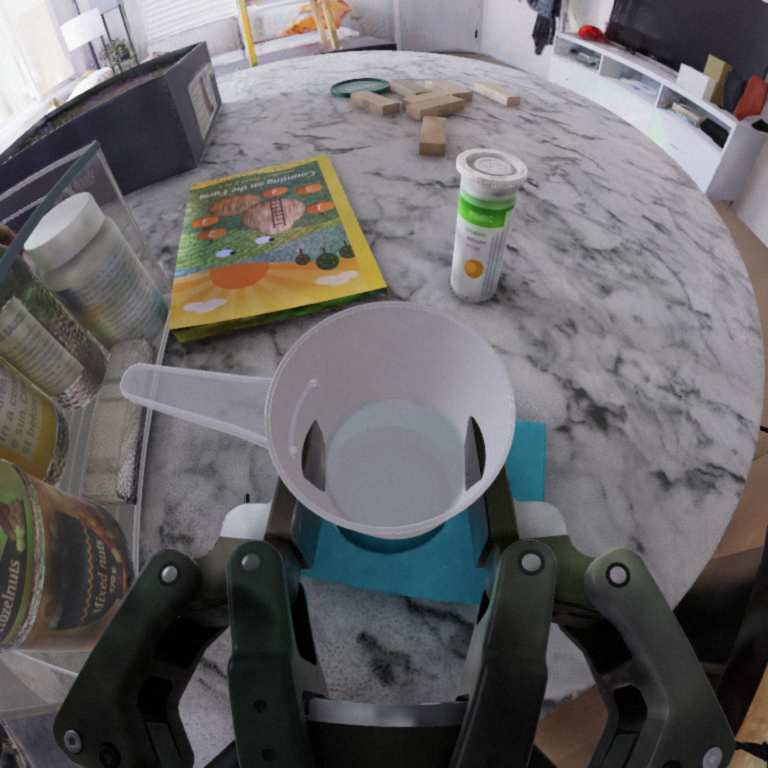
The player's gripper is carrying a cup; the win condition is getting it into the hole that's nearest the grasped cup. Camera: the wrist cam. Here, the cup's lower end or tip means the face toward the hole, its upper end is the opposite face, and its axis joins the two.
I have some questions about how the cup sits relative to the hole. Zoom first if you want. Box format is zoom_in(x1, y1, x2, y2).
zoom_in(220, 310, 520, 610)
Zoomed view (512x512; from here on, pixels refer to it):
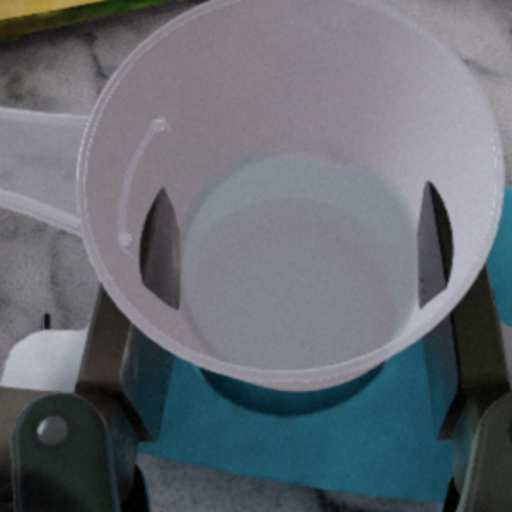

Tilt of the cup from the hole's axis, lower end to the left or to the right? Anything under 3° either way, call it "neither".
neither

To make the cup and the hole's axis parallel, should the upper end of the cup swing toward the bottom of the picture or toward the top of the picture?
Up

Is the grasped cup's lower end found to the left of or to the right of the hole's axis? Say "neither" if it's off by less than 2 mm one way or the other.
Right

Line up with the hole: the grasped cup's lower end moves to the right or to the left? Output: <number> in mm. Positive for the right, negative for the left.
-2.7
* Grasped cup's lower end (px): x=299, y=263
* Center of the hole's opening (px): x=288, y=302
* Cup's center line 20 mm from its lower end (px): x=295, y=232
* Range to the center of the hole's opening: 14.3 cm
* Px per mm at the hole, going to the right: 4.7
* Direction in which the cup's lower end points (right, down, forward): [0.06, 0.42, 0.90]

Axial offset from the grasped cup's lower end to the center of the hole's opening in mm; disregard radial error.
Can't tell exactly when looking along the axis: probably 19 to 34 mm. A look from the side would settle it.
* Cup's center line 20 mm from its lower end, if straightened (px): x=297, y=220
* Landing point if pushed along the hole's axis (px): x=301, y=304
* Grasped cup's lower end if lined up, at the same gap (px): x=283, y=260
